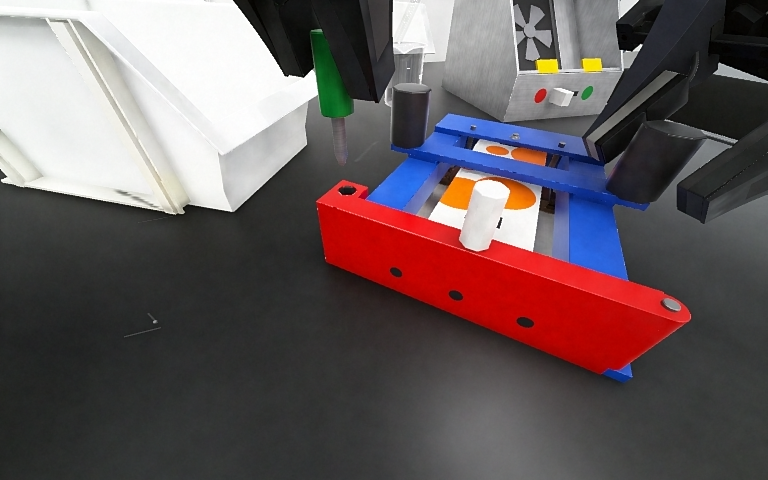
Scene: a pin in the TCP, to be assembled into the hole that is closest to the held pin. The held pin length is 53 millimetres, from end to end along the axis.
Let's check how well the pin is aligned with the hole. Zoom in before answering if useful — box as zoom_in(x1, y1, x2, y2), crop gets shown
zoom_in(260, 90, 410, 240)
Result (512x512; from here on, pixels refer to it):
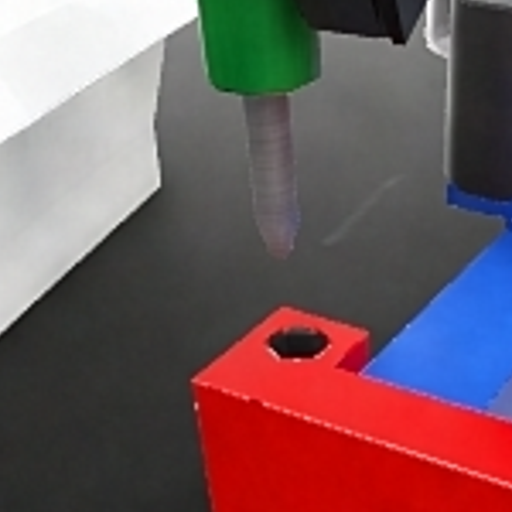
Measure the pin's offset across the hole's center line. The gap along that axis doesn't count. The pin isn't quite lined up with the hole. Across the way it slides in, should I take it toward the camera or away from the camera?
toward
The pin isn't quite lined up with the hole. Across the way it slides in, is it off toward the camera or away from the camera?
away
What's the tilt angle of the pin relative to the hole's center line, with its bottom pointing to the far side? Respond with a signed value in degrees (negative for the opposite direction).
-0.8
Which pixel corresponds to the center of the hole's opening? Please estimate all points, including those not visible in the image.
[298, 341]
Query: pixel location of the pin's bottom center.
[280, 254]
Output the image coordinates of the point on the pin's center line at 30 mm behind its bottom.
[258, 28]
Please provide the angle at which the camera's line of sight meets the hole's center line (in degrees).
58.5°
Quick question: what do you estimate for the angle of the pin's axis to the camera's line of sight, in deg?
64.4°
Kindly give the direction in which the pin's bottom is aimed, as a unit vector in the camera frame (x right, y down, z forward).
[-0.01, 0.75, 0.66]
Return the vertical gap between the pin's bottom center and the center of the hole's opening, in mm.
12.9 mm
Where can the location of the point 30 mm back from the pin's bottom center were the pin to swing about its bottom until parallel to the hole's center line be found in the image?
[263, 29]
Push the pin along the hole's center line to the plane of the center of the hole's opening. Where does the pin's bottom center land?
[286, 331]
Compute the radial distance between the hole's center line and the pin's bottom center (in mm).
3.5 mm
